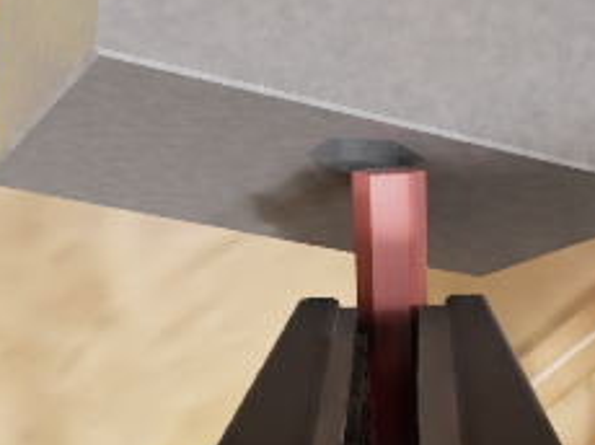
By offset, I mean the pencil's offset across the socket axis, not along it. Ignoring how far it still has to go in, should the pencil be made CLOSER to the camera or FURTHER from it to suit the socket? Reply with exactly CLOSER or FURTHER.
FURTHER
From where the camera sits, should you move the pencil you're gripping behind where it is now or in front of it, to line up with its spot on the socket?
Behind
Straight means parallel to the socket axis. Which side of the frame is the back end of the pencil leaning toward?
Right
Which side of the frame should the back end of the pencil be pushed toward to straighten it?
Left
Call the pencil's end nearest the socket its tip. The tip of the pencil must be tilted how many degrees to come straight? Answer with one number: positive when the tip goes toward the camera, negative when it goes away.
-25°
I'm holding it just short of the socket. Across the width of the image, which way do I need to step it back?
To the left.
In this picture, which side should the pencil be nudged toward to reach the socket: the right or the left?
It should be nudged toward the left.
